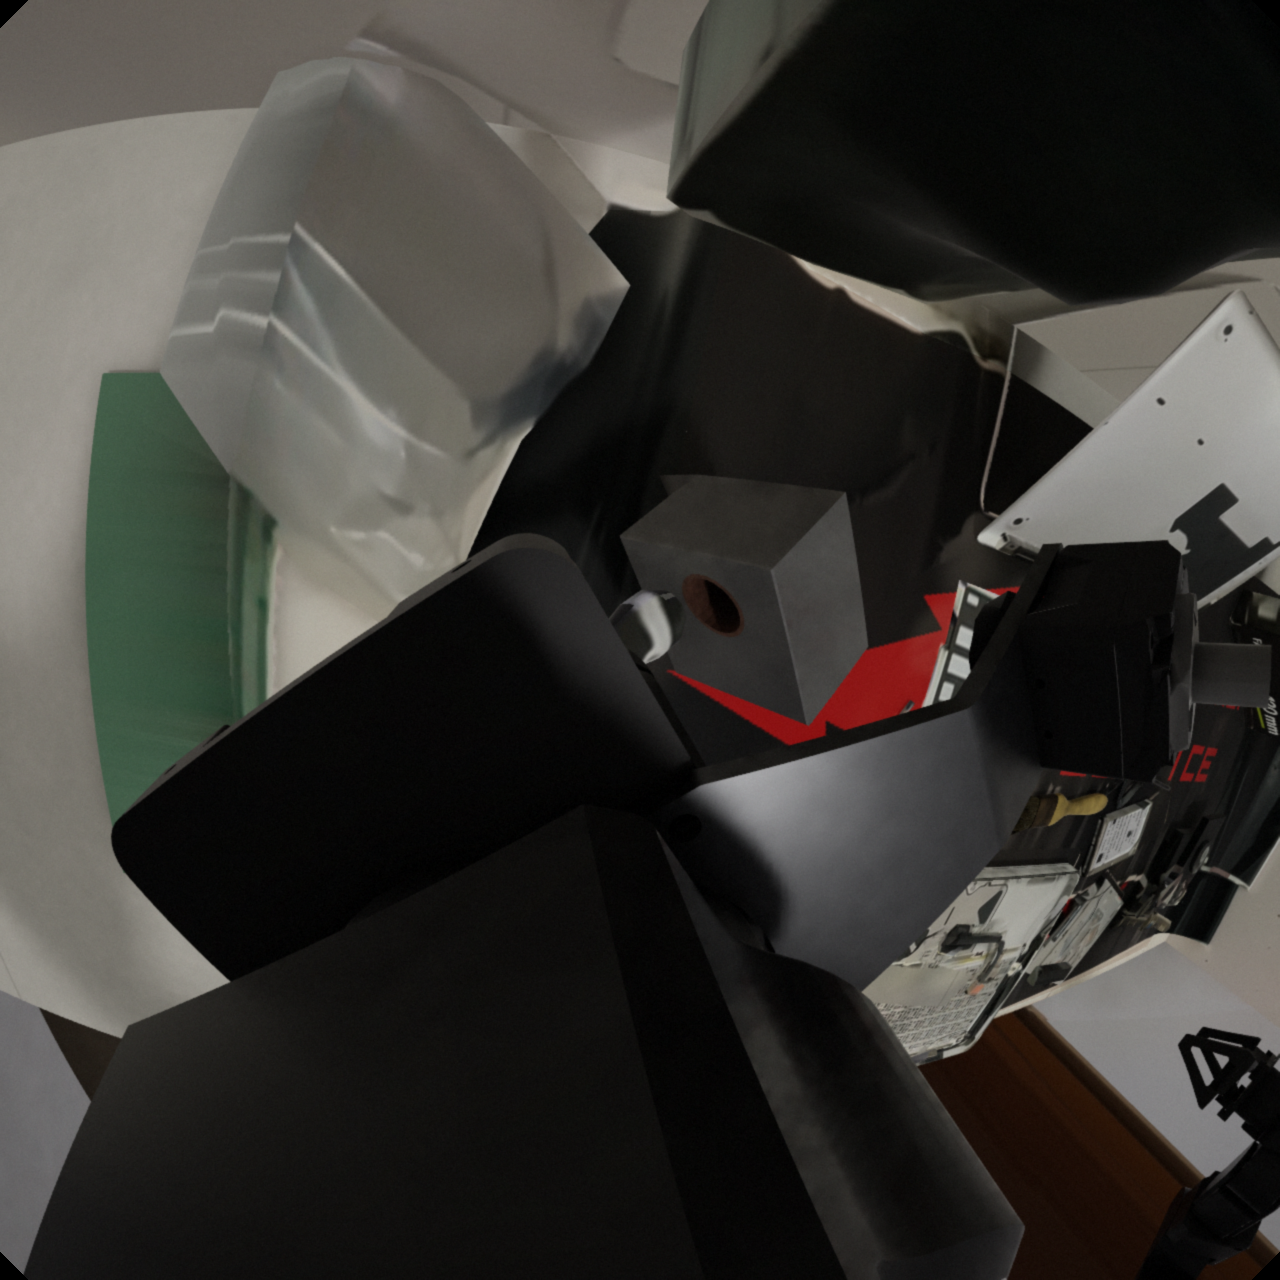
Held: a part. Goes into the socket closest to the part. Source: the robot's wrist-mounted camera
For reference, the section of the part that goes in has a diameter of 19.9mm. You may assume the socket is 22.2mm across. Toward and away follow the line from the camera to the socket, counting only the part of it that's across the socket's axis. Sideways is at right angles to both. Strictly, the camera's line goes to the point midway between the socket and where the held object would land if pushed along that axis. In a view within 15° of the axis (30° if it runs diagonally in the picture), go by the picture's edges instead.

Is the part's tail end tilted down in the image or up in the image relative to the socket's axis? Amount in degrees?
up, 4°

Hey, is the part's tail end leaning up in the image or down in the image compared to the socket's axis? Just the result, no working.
up

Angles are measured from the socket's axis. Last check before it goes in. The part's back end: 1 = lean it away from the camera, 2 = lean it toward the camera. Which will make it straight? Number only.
1

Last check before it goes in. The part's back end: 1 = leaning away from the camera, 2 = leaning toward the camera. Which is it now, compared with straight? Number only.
2

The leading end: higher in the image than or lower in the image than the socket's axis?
higher

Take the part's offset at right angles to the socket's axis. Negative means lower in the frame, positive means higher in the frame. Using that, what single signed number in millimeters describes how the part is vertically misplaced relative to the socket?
+9.1 mm
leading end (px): (669, 608)
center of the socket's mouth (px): (712, 606)
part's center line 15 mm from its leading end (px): (636, 633)
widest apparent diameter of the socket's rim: 68 px
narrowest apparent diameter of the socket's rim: 36 px
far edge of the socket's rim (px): (699, 617)
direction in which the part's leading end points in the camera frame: [0.68, -0.53, 0.50]
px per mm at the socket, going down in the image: 3.1
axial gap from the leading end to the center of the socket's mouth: 1.25 cm
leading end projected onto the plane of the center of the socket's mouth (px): (693, 585)
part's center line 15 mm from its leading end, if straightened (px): (637, 638)
